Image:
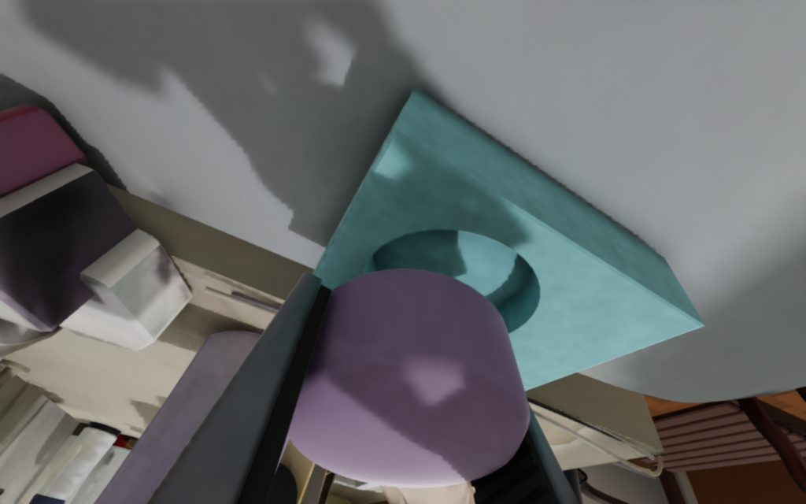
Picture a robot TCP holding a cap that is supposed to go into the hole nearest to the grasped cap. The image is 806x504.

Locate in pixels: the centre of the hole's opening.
[446, 296]
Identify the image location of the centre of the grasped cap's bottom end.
[406, 342]
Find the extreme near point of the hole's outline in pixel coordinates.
[459, 230]
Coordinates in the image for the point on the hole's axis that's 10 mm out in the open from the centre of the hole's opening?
[444, 322]
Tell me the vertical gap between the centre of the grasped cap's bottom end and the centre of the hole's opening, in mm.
19
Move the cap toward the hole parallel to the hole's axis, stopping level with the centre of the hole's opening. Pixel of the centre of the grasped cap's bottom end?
[416, 291]
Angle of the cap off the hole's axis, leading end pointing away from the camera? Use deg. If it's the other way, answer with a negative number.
10
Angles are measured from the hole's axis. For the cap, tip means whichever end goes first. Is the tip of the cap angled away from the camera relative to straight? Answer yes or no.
yes
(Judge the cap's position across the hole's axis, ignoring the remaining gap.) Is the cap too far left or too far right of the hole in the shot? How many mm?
Left, 10 mm
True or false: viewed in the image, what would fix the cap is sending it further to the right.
True
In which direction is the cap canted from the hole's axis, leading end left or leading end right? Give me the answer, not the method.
Left
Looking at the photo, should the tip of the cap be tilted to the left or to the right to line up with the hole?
To the right.
